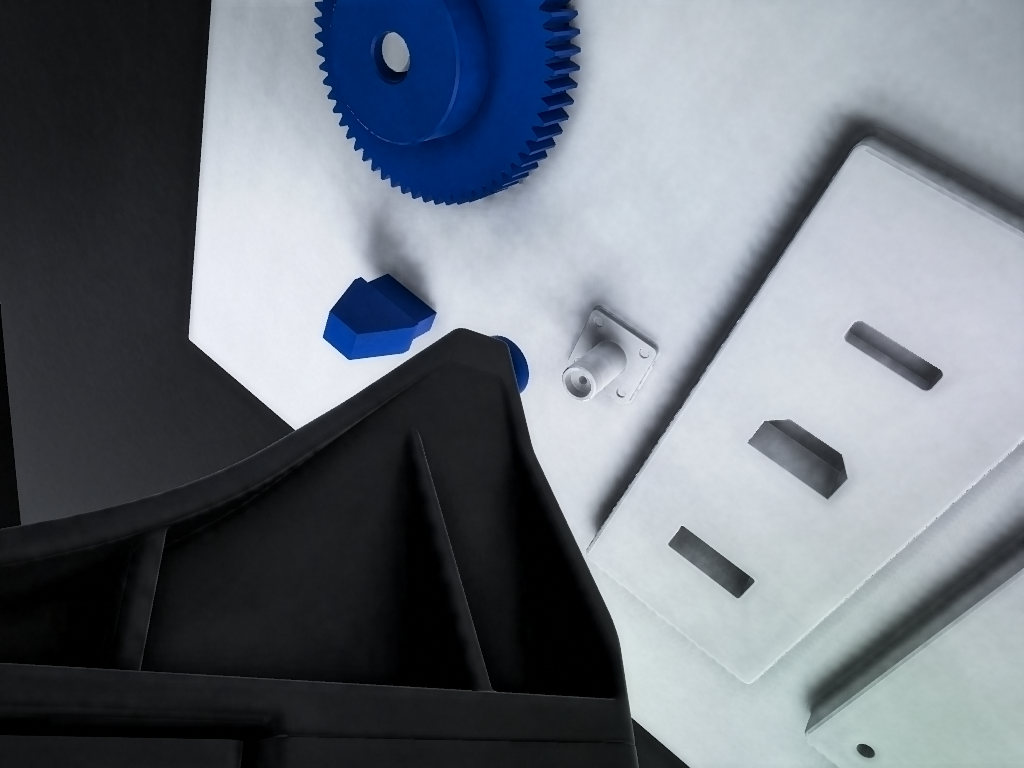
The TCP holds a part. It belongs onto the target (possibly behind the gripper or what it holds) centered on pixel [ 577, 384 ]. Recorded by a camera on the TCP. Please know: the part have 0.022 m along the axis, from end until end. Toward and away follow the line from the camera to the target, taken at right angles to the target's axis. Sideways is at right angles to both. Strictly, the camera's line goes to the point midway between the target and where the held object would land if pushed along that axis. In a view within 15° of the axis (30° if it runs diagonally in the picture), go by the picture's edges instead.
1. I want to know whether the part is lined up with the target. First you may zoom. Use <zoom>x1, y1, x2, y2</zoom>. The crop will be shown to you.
<zoom>440, 260, 650, 470</zoom>
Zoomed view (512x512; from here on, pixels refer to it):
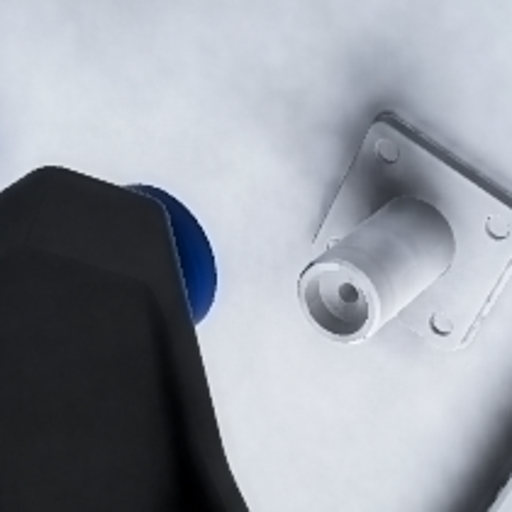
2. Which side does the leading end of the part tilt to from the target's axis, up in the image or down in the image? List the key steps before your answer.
Leading end at [154, 258]
10 mm back along its center line: [84, 296]
If it were straight, that would be at [89, 303]
The difference has a component of 7.8 px up in the image
At about 11.73 px/mm, that's 7.8 / 11.73 = 0.7 mm
Its rear end leans asin(0.7 / 10) = 4° that way, so its leading end points down in the image
Answer: down
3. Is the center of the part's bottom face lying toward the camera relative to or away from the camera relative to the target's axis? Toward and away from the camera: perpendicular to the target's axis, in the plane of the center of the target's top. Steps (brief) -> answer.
Leading end at [154, 258], target at [336, 302]
Gap along the axis ≈ 5.0 mm
Pushed straight on, it lands at [185, 237]
Its miss has a component of 81.2 px away from the camera
Scale that way ≈ 8.56 px/mm
Offset = 81.2 / 8.56 = 9.5 mm
Answer: away
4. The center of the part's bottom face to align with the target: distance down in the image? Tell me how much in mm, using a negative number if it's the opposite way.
12.8
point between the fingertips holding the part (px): [49, 236]
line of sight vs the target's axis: 39 deg
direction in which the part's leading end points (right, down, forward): [0.59, -0.34, 0.73]
